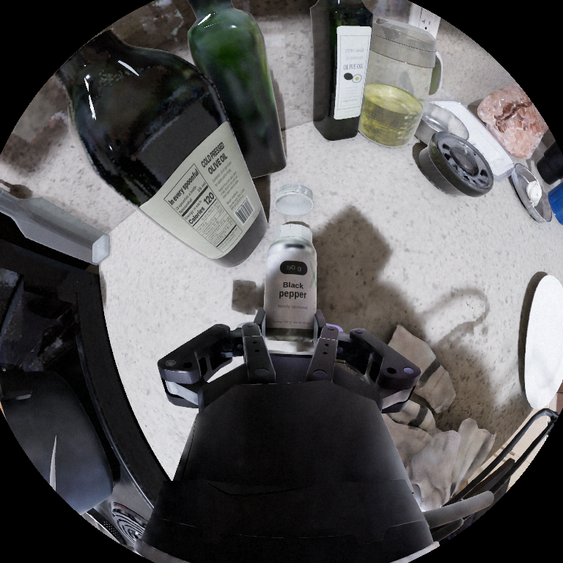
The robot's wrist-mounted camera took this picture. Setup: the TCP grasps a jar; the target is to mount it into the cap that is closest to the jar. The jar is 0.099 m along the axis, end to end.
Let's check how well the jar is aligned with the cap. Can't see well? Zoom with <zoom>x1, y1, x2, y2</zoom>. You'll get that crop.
<zoom>200, 170, 460, 430</zoom>
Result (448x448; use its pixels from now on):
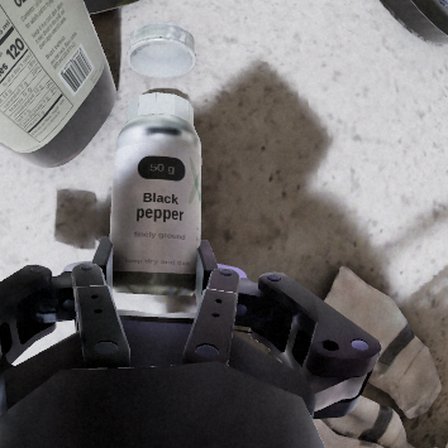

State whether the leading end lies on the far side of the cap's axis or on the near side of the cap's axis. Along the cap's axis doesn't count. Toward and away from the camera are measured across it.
near side

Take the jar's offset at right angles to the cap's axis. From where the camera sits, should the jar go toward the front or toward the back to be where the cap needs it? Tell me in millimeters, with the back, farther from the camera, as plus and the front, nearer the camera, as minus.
+4.5 mm

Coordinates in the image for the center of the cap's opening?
(161, 60)

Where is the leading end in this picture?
(159, 109)

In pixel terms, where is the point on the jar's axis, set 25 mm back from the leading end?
(158, 151)

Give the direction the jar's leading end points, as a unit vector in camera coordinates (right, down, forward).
[0.05, -0.96, 0.26]

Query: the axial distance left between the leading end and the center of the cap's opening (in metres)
0.0366

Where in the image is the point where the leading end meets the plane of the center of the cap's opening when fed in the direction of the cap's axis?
(161, 56)

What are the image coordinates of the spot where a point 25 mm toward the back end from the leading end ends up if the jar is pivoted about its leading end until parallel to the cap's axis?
(158, 151)
